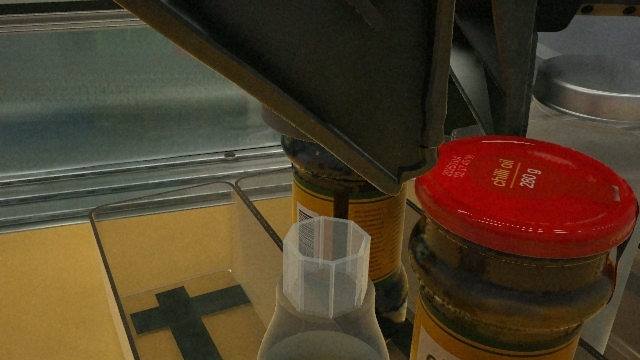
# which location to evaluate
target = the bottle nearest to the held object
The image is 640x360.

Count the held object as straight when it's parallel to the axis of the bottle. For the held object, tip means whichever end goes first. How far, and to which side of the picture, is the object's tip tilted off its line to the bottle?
4.1° to the left
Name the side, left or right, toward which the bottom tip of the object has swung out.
left
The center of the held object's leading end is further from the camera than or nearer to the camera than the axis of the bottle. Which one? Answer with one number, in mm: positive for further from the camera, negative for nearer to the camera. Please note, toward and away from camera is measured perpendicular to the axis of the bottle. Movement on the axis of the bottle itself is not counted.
-0.6
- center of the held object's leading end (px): (323, 119)
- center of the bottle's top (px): (327, 238)
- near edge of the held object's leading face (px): (322, 144)
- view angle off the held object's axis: 68.8°
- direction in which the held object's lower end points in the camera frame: [-0.09, 0.89, 0.45]
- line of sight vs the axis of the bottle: 56.2°
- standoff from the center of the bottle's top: 31.2 mm
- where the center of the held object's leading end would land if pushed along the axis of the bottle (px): (320, 239)
